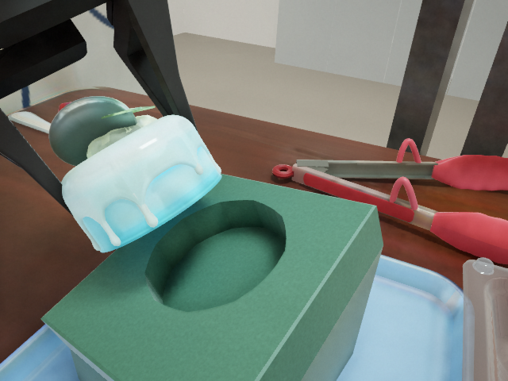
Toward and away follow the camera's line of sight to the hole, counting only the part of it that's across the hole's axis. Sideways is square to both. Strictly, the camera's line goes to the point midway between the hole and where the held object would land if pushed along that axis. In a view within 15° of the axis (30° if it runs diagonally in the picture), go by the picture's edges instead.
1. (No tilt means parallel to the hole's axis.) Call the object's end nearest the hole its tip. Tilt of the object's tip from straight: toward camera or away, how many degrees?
Toward, 23°

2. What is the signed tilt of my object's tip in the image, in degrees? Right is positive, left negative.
4°

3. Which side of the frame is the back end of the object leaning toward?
Left

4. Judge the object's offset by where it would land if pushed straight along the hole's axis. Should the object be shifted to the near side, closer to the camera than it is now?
Yes

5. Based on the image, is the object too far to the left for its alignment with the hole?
Yes

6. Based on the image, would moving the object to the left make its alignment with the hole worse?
Yes
